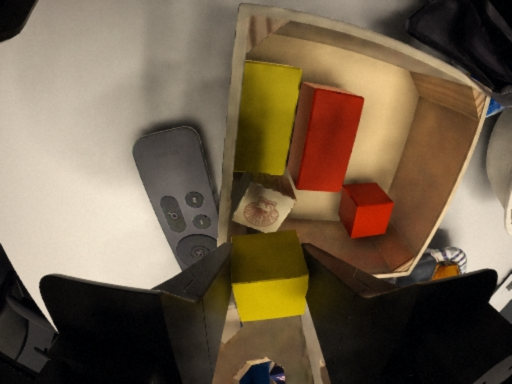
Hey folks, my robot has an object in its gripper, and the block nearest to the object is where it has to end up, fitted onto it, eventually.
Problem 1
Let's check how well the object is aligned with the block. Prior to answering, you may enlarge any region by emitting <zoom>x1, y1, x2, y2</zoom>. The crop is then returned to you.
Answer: <zoom>150, 120, 360, 330</zoom>
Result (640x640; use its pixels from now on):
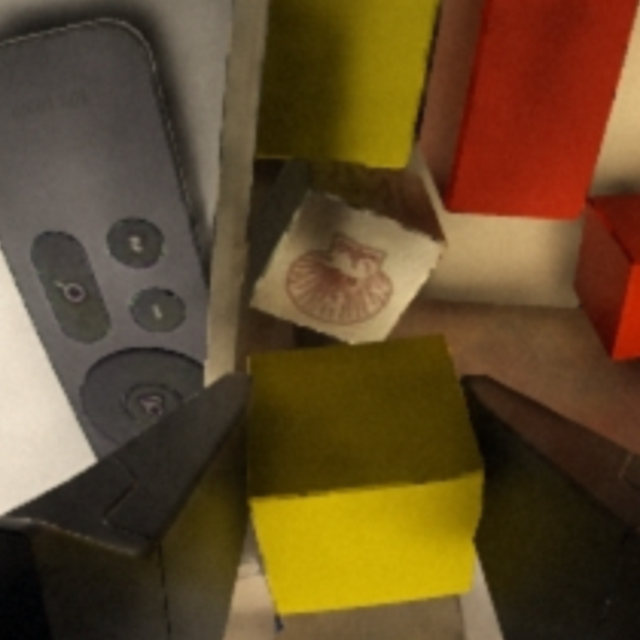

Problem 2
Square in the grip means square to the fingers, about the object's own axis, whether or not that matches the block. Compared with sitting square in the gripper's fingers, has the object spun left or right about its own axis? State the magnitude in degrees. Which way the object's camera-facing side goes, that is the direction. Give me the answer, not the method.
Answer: left, 6°

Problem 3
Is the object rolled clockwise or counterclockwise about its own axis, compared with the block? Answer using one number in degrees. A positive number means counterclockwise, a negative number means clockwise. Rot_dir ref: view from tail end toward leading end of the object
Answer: 31

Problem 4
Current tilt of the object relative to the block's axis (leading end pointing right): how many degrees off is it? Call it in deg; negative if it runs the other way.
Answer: -1

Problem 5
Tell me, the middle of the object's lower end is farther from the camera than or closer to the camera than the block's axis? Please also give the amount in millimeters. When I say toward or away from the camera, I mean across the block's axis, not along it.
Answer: farther, 1.9 mm

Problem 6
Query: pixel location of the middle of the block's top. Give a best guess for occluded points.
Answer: (346, 276)

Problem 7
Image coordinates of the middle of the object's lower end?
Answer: (351, 411)

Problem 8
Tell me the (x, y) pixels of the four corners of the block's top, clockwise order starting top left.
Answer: (310, 186), (451, 244), (376, 353), (243, 307)

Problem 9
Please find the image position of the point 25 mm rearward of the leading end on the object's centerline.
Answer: (370, 541)

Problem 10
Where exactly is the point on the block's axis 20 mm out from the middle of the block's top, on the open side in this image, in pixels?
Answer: (356, 344)

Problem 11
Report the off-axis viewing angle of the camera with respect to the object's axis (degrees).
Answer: 46°

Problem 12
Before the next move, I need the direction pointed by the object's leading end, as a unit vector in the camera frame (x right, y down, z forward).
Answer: [-0.07, -0.52, 0.85]

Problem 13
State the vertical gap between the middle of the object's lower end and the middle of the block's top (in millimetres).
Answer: 33.7 mm

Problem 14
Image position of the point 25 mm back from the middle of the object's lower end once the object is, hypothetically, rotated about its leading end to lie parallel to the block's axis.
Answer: (368, 540)

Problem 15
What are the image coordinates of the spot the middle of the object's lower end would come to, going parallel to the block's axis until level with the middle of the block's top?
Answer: (335, 286)

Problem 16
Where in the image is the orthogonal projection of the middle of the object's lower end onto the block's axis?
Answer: (364, 400)
